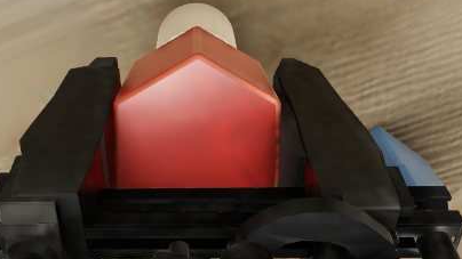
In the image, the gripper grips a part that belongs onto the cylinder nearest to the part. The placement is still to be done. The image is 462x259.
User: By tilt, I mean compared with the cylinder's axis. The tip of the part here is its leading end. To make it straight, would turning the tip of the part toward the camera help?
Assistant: Yes
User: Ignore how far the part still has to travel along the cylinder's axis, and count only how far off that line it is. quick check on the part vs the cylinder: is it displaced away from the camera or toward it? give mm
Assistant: away from the camera, 1.5 mm
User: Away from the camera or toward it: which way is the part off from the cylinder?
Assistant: away
